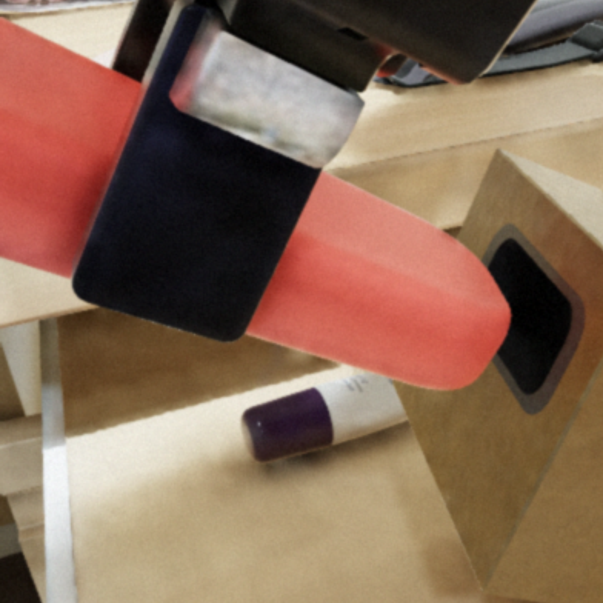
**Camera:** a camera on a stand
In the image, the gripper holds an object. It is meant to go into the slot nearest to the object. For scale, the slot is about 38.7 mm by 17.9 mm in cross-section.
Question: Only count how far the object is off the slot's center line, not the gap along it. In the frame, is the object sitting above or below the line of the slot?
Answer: Below
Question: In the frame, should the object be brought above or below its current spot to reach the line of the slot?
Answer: Above
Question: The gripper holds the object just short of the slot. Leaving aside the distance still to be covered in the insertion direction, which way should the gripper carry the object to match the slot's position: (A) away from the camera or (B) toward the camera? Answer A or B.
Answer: A
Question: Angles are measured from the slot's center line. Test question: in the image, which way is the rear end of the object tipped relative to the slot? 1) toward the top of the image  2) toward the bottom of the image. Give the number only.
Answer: 1
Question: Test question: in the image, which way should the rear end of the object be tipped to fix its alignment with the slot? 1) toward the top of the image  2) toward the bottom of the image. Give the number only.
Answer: 2
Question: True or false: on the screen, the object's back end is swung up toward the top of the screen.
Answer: True
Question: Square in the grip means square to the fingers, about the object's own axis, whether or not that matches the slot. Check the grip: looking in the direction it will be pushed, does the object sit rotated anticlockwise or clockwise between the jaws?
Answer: It sits rotated clockwise between the jaws.
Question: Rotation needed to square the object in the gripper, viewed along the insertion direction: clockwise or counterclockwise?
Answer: Counterclockwise
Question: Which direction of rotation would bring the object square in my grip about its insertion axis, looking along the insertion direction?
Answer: Counterclockwise
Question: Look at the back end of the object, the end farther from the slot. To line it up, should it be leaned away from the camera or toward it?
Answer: Away
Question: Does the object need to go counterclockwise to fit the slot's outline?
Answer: Yes
